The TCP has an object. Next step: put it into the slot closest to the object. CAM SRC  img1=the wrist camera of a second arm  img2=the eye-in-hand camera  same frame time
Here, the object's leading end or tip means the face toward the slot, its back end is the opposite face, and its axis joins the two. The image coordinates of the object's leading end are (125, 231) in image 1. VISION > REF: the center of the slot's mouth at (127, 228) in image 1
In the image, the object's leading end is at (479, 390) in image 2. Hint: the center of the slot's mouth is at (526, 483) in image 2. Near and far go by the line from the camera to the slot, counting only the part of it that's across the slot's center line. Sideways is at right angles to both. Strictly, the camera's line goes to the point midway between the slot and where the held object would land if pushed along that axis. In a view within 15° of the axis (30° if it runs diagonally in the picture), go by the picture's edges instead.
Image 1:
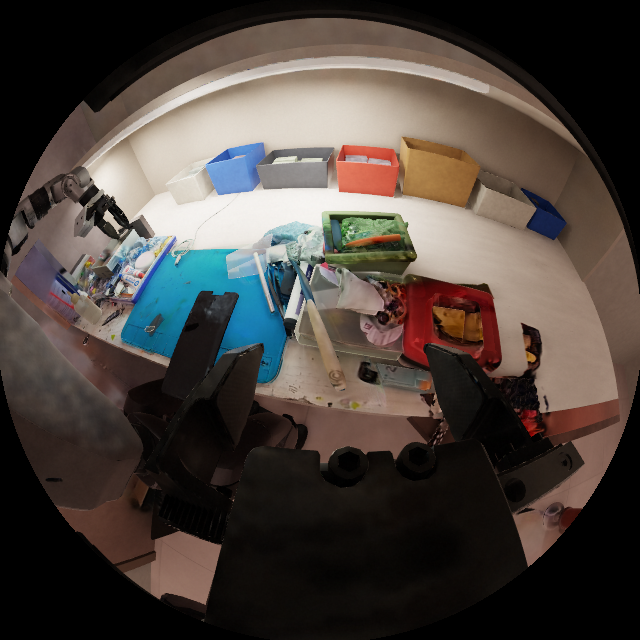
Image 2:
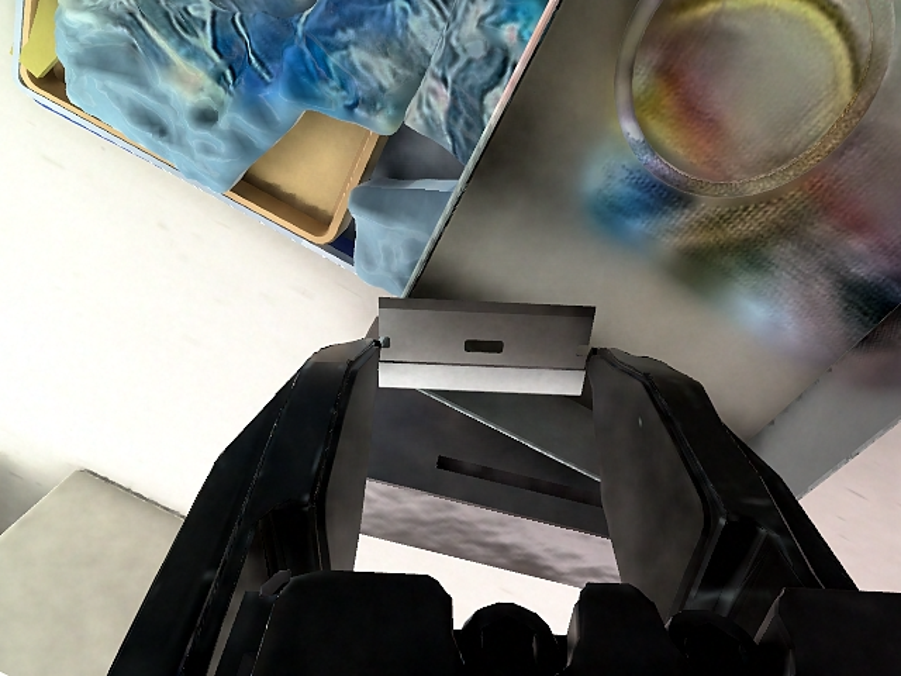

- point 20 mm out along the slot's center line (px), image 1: (124, 234)
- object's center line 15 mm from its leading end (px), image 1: (123, 235)
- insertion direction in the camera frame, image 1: [-0.14, -0.85, 0.50]
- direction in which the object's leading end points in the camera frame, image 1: [-0.26, -0.83, 0.49]
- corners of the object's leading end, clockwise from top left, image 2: (379, 384), (579, 393), (580, 396), (378, 388)
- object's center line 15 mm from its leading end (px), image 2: (485, 323)
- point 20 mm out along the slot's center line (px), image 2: (549, 416)
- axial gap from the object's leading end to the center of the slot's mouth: 27.6 mm
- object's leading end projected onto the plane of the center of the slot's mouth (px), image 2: (455, 488)
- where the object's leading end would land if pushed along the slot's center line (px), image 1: (130, 224)
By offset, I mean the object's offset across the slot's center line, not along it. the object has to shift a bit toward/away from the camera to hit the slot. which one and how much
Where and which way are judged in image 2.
away, 8.7 mm
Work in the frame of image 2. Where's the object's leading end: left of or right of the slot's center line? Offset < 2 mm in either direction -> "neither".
left
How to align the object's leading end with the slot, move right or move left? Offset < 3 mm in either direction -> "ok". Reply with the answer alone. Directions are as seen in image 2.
right
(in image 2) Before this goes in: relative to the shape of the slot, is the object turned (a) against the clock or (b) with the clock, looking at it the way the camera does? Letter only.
a
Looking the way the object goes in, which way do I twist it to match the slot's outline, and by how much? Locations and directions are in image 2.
Clockwise, 8°
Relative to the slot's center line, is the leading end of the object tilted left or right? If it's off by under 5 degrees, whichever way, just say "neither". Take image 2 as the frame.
right
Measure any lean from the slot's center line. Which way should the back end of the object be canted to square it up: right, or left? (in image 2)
It should be canted right.
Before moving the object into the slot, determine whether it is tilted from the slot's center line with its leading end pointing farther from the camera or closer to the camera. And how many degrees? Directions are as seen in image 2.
0 degrees
